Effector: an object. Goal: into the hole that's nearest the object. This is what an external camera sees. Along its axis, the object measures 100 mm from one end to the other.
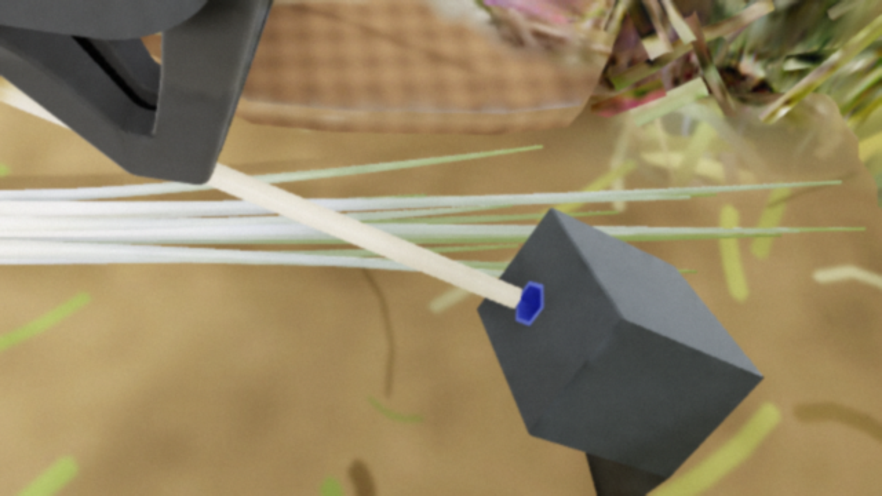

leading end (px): (515, 298)
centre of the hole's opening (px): (529, 303)
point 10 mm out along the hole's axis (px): (490, 287)
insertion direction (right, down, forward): [0.83, 0.34, 0.45]
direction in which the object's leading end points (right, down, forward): [0.88, 0.37, 0.30]
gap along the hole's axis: 3 mm
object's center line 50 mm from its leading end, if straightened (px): (289, 207)
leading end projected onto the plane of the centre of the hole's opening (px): (529, 303)

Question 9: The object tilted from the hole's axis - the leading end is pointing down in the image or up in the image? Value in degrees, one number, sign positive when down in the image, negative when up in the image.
0.4

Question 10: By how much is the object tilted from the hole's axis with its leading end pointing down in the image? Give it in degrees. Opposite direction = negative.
0.4

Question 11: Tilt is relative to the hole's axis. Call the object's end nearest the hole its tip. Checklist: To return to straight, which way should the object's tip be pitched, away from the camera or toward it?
The tip should be pitched 9.3° away from the camera.

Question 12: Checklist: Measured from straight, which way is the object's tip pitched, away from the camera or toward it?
The tip is pitched 9.3° toward the camera.

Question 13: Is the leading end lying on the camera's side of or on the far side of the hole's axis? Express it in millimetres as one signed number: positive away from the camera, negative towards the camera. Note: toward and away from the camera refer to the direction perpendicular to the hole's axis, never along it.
0
